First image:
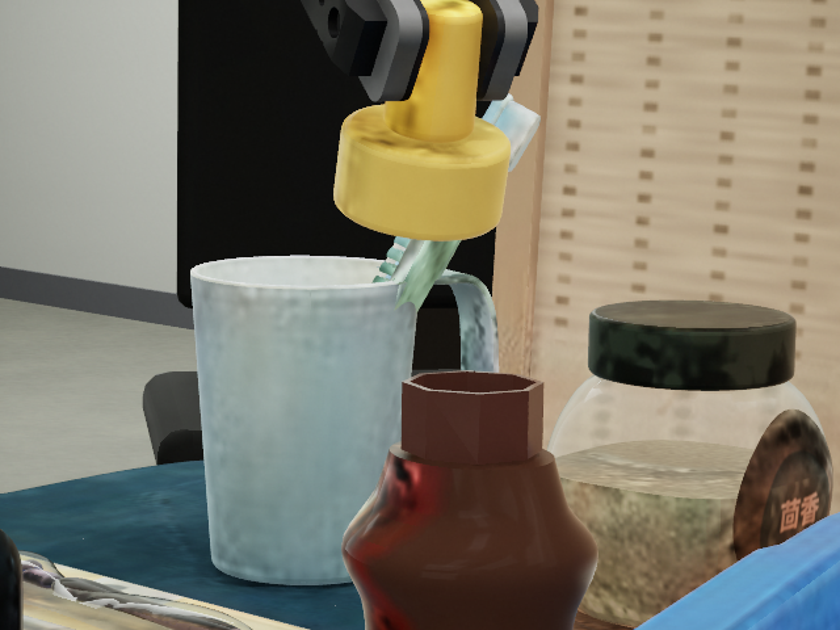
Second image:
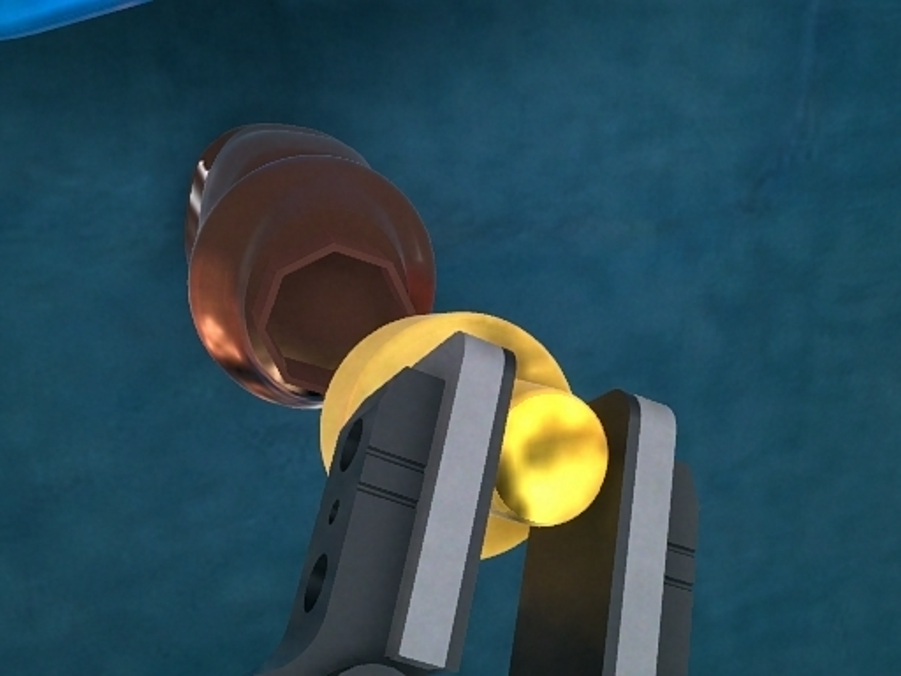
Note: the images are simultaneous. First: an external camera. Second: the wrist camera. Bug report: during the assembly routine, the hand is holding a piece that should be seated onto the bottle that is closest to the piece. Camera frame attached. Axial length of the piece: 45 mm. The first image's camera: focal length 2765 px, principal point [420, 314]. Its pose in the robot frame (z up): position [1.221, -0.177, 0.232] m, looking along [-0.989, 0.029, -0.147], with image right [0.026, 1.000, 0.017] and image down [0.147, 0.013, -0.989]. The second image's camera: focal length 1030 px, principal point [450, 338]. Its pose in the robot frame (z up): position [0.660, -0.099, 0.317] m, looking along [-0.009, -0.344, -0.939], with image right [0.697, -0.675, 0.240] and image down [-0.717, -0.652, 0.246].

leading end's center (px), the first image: [416, 212]
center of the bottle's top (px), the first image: [473, 381]
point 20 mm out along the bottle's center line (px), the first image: [474, 287]
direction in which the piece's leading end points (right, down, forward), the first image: [-0.12, 0.92, 0.38]
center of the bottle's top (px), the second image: [337, 323]
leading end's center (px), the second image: [428, 427]
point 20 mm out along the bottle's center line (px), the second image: [354, 351]
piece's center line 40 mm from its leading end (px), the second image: [532, 454]
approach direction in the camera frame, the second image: [-0.24, -0.25, 0.94]
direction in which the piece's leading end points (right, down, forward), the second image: [-0.33, 0.00, 0.94]
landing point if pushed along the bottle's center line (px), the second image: [386, 365]
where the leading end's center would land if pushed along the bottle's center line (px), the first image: [413, 381]
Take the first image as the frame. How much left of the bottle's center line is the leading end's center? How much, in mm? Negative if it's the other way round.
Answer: 12.6
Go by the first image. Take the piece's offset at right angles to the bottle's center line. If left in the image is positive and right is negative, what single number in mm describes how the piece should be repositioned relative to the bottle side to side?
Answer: -12.6 mm
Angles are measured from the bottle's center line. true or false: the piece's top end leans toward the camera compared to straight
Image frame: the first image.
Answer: true
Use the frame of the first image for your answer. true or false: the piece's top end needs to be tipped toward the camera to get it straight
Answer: false
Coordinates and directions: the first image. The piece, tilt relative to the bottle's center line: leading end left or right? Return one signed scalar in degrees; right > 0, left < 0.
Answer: -6.3
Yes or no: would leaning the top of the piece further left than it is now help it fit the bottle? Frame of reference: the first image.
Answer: yes
